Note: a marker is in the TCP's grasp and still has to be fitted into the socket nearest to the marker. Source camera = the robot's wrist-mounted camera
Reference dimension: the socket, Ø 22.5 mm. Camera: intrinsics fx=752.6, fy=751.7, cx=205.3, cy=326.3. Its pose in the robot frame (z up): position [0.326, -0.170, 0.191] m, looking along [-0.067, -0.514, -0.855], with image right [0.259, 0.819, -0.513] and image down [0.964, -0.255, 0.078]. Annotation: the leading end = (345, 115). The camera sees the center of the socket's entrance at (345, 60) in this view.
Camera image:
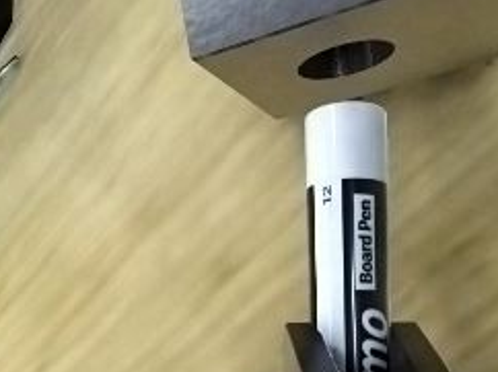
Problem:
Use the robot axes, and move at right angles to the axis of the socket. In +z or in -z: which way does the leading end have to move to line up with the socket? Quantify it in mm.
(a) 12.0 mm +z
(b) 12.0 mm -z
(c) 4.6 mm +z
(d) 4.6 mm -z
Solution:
d

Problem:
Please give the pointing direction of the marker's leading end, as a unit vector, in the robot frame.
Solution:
[-0.97, 0.20, -0.16]

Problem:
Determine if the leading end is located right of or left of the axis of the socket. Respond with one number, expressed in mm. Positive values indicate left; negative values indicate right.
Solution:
2.3

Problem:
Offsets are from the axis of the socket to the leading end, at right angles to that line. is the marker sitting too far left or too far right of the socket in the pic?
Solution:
too far left

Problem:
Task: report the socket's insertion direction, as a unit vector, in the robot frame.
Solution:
[-0.99, 0.10, 0.00]

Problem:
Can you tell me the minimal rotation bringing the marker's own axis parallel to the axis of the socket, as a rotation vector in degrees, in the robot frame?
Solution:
[1, 9, 6]

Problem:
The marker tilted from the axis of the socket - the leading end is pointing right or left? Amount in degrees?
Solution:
8° right

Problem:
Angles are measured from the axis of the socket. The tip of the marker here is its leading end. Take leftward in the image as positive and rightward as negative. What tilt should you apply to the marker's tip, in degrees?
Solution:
8°

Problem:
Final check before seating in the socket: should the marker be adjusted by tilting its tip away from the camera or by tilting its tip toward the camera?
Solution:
It should be adjusted by tilting its tip 7° toward the camera.

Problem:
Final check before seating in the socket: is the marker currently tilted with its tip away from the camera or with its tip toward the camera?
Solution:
It is tilted with its tip 7° away from the camera.
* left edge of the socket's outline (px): (297, 73)
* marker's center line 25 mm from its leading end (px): (347, 223)
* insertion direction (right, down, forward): [-0.17, -0.98, 0.01]
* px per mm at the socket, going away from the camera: 1.4
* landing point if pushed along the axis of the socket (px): (334, 57)
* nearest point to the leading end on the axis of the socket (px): (355, 117)
